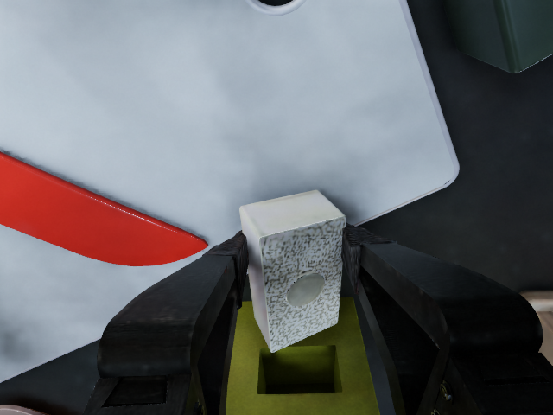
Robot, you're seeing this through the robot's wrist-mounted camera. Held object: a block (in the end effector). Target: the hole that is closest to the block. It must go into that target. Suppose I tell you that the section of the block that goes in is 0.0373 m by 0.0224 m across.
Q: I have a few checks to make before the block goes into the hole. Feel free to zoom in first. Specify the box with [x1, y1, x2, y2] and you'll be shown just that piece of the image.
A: [160, 95, 480, 415]
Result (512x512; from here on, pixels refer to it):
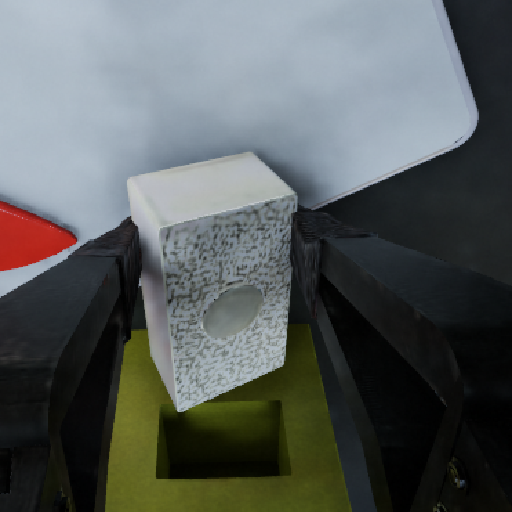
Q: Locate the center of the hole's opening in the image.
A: x=221, y=437
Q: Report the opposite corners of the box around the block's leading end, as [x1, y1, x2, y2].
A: [151, 316, 284, 414]
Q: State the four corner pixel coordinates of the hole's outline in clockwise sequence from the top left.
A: x=159, y=404, x=280, y=400, x=292, y=476, x=155, y=479
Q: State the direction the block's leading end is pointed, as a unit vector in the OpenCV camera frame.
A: [0.07, 0.81, 0.58]
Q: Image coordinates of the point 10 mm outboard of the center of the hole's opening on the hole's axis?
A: x=220, y=418
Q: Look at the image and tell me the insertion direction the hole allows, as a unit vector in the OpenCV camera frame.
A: [0.07, 0.83, 0.55]
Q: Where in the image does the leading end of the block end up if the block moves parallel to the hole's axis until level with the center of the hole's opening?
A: x=217, y=381
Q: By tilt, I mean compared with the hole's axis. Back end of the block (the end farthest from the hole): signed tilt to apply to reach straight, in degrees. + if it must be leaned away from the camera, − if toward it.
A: 2°
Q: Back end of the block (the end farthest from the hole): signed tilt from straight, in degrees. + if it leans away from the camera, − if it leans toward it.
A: -2°
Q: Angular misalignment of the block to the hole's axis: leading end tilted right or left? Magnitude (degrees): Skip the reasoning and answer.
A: 0°
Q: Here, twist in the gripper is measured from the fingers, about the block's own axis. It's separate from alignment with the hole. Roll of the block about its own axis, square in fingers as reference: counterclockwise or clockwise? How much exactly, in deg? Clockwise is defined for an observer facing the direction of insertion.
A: 22° counterclockwise
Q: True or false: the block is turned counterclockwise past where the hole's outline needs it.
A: True
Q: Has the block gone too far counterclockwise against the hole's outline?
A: Yes
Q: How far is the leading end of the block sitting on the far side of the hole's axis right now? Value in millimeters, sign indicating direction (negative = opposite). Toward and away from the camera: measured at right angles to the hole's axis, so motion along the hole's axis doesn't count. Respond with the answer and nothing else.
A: 20
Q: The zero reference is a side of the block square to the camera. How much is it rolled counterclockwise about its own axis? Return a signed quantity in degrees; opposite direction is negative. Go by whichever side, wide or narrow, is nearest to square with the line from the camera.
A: 24
